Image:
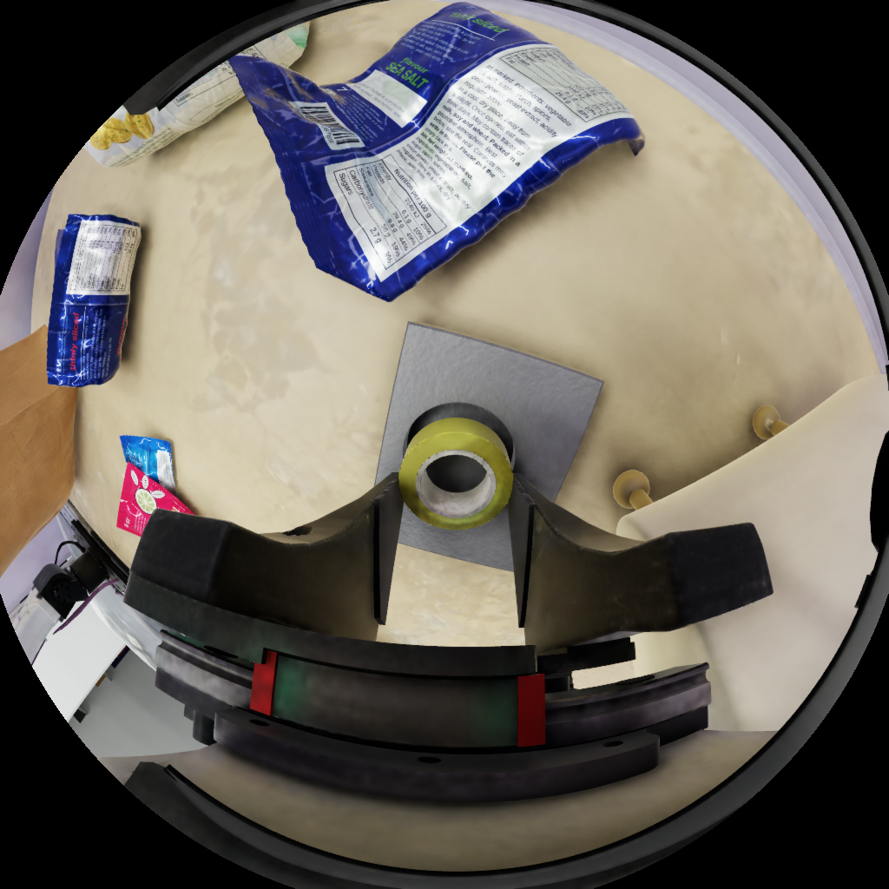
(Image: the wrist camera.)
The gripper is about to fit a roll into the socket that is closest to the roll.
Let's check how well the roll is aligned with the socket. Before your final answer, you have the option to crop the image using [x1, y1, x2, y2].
[360, 360, 570, 570]
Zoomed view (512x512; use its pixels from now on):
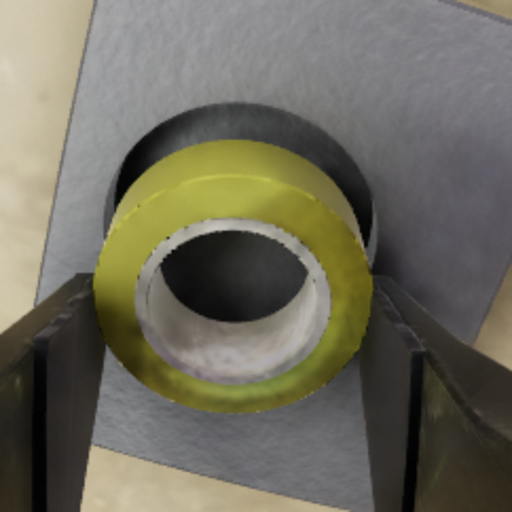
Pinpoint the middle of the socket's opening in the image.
[238, 237]
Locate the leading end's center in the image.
[234, 259]
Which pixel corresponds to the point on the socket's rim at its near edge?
[261, 104]
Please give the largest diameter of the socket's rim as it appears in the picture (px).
274
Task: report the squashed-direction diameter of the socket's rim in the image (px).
250
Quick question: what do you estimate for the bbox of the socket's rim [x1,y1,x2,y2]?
[103, 102, 377, 354]
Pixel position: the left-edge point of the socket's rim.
[103, 213]
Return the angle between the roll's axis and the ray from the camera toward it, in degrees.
29
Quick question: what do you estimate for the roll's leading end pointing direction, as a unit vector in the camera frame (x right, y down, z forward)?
[0.05, -0.42, 0.91]
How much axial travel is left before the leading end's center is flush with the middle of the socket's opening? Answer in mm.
3 mm
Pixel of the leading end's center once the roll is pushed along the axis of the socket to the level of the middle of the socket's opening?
[235, 253]
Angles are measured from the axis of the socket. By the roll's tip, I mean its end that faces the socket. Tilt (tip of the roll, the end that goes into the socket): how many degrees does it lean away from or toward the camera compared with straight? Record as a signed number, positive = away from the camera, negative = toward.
-3°
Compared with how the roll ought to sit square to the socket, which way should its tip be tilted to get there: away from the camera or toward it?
Away from the camera
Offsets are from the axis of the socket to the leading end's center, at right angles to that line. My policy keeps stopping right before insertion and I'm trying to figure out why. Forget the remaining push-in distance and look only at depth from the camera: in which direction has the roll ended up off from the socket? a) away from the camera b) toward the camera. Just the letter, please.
a
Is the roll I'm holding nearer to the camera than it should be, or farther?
It's farther than it should be.
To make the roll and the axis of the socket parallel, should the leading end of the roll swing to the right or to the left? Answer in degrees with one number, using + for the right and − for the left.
4
